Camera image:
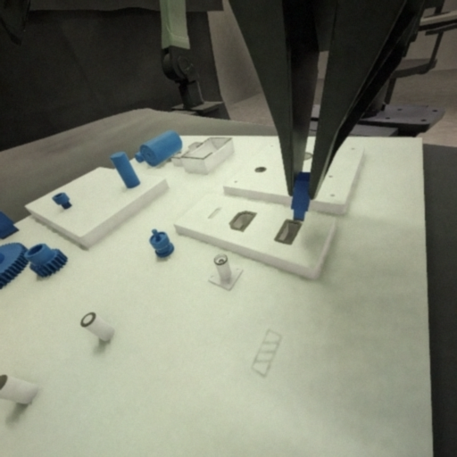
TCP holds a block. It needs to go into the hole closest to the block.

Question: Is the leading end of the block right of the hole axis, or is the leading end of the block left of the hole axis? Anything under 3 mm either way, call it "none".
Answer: Right

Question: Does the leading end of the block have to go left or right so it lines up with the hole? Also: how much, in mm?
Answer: Left, 7 mm

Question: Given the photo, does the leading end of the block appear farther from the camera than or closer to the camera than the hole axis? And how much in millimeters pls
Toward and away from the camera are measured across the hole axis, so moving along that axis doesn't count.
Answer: Farther, 4 mm

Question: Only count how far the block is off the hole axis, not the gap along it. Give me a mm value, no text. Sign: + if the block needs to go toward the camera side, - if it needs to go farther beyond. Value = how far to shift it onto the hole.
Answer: 4

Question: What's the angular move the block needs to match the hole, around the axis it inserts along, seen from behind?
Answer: 9 degrees clockwise

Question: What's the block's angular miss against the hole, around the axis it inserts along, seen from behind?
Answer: 9 degrees counterclockwise

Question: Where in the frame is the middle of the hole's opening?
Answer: (288, 231)

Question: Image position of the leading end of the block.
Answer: (300, 211)

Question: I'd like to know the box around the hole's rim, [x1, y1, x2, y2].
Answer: [277, 221, 298, 242]

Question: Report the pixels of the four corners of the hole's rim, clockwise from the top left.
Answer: (288, 221), (298, 223), (288, 242), (277, 239)

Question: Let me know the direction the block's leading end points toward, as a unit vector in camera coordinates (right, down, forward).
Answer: [0.15, 0.71, 0.69]

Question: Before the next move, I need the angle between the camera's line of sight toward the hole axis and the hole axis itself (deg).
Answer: 47°

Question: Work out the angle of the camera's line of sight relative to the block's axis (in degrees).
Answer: 50°

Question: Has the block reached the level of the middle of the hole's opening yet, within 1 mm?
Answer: No

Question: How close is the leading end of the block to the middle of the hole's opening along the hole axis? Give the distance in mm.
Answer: 14 mm

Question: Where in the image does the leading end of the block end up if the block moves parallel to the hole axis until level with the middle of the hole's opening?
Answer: (299, 227)

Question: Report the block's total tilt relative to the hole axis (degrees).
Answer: 3°
